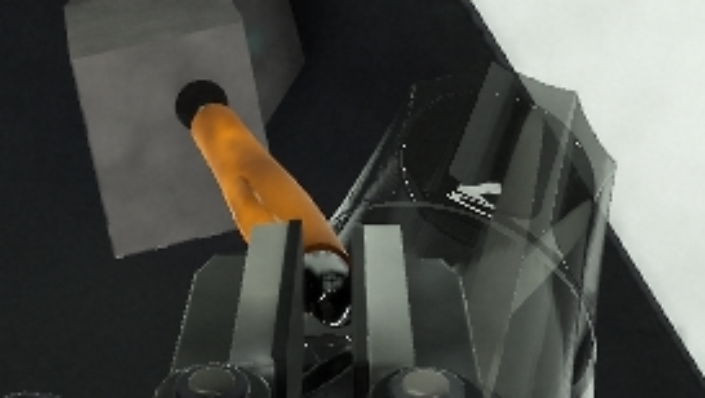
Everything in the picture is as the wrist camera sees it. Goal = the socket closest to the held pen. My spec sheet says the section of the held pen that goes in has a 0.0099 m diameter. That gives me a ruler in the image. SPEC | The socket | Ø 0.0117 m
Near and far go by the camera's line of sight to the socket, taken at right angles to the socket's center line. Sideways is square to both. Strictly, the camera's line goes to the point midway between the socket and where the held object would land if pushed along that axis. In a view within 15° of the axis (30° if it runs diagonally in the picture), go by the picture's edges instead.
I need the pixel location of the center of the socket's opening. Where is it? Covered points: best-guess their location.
(201, 105)
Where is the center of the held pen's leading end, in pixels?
(204, 110)
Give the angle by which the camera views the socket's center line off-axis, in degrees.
19 deg
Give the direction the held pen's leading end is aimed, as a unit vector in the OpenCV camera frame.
[-0.14, -0.07, 0.99]
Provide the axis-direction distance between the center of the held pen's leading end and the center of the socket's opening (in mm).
2.3 mm
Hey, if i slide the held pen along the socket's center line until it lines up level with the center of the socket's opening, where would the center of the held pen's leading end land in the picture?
(202, 107)
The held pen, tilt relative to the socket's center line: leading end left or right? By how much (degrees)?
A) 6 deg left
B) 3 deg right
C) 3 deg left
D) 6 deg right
C
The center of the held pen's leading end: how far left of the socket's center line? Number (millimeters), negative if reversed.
-0.1
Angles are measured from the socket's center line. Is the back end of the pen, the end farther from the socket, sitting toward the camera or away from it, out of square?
Toward the camera
